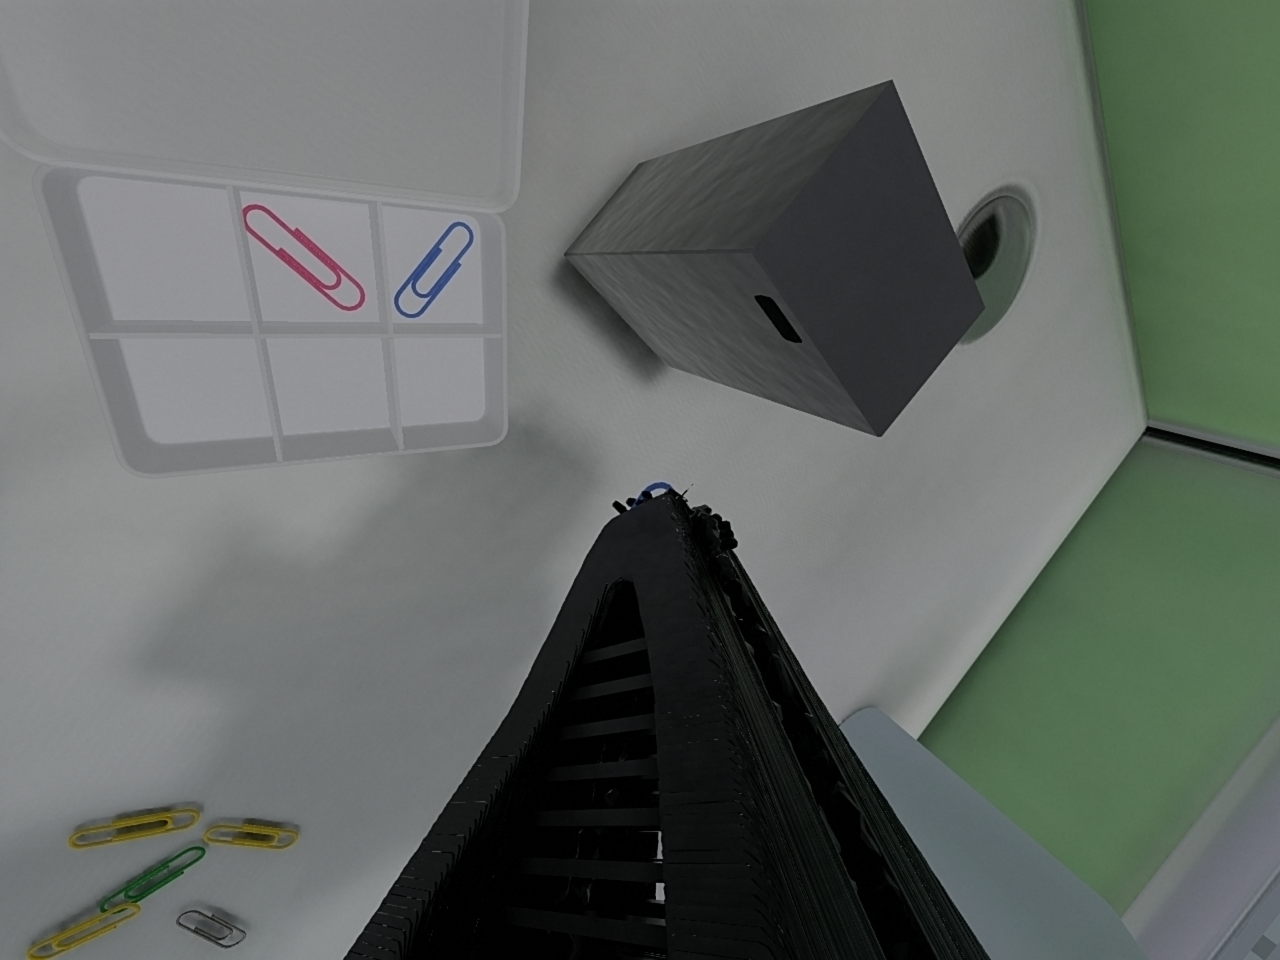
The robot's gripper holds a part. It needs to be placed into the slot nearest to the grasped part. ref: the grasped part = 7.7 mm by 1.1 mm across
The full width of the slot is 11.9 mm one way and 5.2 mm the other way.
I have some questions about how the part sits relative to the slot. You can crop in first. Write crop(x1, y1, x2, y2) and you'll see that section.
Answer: crop(560, 230, 900, 570)
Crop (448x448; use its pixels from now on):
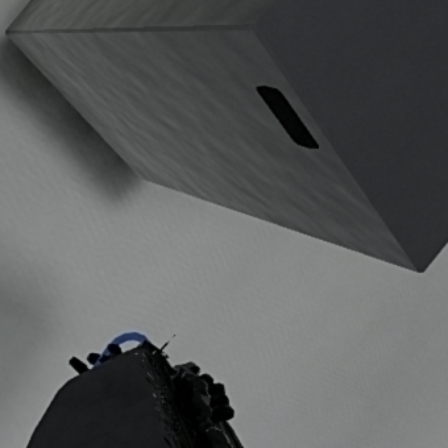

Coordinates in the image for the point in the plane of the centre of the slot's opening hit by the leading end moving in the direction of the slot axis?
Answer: [308, 135]

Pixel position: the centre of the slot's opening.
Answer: [287, 118]

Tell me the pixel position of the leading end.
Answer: [145, 335]

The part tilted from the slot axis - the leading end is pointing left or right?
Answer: Left

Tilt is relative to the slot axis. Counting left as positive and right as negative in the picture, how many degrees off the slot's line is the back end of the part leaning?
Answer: -4°

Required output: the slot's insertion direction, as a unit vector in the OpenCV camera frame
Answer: [0.63, -0.77, 0.02]

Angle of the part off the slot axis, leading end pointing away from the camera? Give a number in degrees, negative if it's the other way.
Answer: -4

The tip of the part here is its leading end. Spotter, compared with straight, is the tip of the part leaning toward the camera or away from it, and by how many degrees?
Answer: Toward the camera, 4°

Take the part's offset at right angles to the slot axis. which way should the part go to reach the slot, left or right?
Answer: left

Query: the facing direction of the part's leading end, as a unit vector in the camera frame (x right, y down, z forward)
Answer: [0.57, -0.82, -0.05]

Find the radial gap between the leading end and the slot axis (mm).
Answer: 3.5
